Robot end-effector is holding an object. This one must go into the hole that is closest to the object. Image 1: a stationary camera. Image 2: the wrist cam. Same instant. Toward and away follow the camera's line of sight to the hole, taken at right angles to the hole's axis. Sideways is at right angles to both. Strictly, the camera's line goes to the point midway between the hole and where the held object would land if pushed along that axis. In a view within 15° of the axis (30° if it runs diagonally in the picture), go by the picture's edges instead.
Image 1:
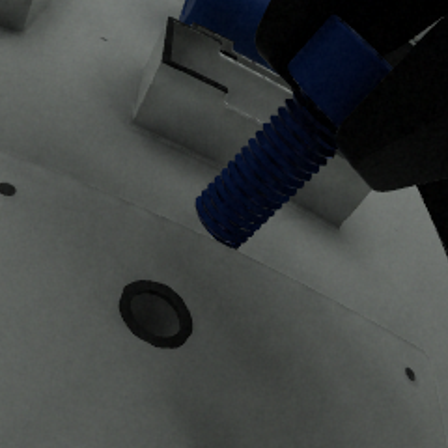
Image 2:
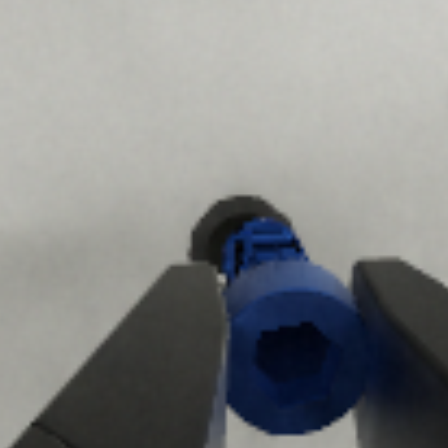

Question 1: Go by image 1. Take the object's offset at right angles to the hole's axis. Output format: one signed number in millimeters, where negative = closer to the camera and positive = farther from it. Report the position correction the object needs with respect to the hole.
2.5

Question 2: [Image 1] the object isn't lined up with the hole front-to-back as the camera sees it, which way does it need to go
back, away from the camera

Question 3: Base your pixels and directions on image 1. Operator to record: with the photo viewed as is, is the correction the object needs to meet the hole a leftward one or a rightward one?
Rightward

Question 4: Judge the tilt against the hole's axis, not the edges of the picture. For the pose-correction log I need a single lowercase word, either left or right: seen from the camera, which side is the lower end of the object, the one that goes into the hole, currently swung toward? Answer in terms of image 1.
left
